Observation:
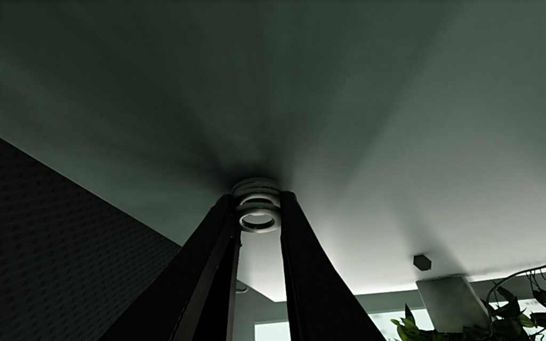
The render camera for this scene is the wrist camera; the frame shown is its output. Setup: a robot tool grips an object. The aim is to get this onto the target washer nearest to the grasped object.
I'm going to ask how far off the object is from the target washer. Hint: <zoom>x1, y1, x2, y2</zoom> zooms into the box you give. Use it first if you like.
<zoom>190, 150, 310, 270</zoom>
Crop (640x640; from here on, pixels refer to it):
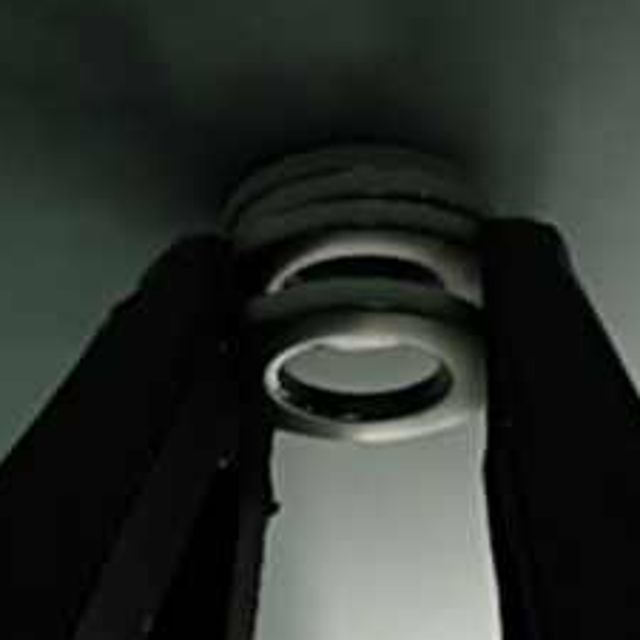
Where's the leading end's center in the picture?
(361, 355)
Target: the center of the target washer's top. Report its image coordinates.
(360, 295)
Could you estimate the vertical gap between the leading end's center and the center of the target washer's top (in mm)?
4.7 mm
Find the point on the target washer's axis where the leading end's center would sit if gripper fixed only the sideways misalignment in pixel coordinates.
(362, 358)
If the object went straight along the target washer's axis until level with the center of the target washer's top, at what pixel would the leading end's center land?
(360, 291)
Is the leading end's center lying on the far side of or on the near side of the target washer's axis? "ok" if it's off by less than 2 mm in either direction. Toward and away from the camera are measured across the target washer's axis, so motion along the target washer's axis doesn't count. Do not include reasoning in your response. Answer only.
ok
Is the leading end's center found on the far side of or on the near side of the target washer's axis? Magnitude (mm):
near side, 0.6 mm
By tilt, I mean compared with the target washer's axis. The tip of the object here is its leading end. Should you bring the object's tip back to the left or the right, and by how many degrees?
The left, 2°
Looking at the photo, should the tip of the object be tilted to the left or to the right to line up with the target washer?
To the left.
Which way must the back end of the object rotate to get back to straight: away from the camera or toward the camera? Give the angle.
Away from the camera, 5°
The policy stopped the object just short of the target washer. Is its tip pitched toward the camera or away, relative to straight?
Its tip is pitched away from the camera.
